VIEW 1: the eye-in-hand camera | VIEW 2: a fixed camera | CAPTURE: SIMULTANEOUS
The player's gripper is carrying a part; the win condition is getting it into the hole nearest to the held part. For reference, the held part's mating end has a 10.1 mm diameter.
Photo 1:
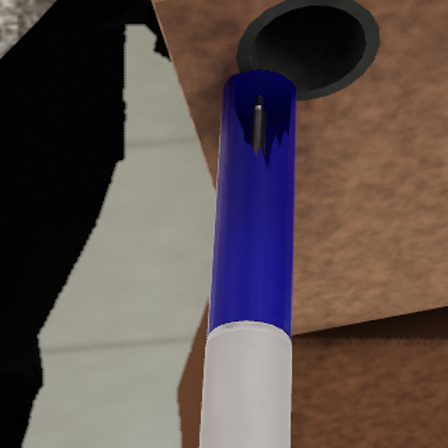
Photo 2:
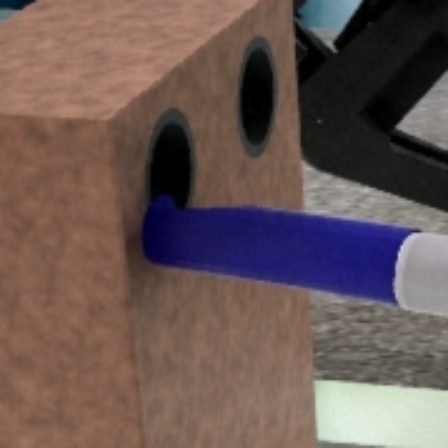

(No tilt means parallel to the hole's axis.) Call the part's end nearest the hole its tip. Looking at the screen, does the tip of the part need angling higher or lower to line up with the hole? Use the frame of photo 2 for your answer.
Lower
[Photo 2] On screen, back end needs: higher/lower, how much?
Higher, 4°
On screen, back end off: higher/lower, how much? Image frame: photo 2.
Lower, 4°
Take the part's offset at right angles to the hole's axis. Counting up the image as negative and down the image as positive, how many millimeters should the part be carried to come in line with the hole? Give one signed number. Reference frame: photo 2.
-7.5 mm
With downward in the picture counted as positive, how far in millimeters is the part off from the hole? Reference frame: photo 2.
+7.5 mm
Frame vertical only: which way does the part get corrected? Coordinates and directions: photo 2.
Toward the top
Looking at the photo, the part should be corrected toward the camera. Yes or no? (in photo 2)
No
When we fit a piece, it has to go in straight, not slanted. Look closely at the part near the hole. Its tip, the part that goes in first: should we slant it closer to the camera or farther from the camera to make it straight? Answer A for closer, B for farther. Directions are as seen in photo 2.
A
